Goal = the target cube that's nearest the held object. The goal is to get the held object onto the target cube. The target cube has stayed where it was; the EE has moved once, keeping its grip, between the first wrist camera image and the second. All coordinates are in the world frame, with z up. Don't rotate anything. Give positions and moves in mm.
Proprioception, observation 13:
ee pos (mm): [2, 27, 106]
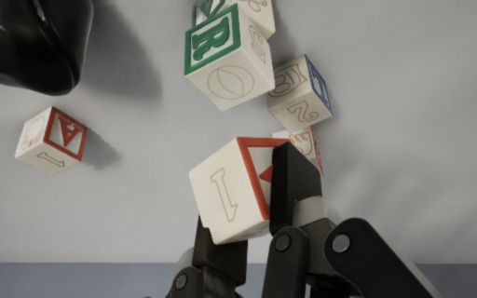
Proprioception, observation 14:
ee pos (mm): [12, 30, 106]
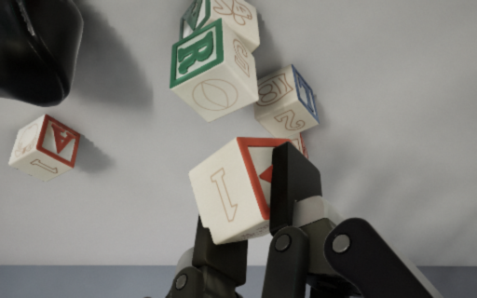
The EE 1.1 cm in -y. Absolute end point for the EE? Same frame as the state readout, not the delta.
[12, 19, 106]
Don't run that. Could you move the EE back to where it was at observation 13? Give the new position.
[2, 27, 106]
